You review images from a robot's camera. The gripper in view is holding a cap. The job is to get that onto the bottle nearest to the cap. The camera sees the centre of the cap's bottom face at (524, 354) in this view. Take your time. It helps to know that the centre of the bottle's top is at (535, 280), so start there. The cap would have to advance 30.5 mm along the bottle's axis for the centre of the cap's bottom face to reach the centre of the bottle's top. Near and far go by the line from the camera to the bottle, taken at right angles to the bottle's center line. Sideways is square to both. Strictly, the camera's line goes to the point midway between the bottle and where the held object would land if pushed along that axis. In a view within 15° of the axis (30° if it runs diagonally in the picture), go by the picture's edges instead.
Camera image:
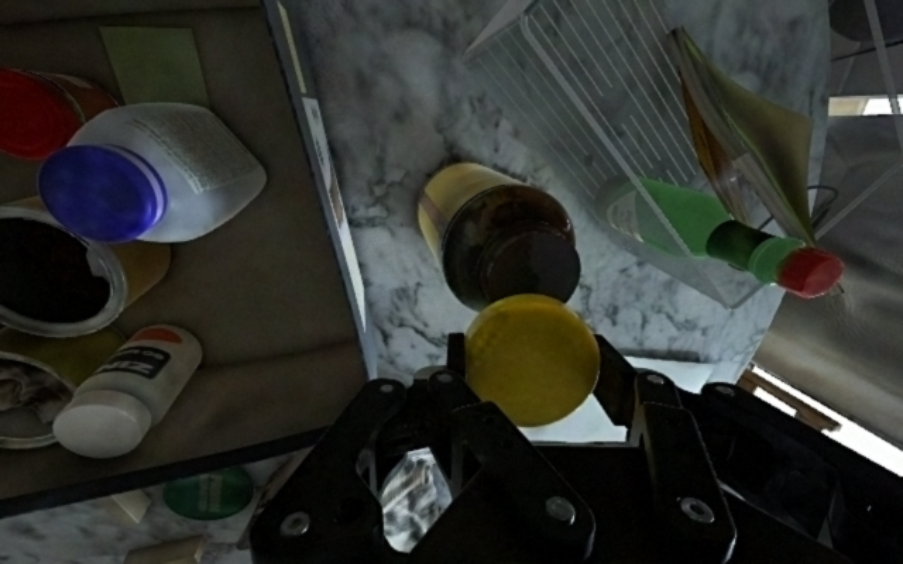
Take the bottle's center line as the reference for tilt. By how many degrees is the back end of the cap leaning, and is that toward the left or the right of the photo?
5°, toward the left.
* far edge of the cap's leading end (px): (560, 398)
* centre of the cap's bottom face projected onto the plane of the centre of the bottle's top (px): (501, 319)
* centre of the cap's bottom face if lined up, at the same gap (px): (565, 309)
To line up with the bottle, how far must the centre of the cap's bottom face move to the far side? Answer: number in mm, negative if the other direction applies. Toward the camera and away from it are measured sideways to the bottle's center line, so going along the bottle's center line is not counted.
-5.9
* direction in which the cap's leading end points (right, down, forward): [0.03, -0.28, 0.96]
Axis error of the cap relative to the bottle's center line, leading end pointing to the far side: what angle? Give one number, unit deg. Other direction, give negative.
15
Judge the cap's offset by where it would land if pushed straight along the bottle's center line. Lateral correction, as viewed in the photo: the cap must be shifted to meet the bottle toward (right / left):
Right
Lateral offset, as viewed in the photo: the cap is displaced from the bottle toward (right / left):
Left
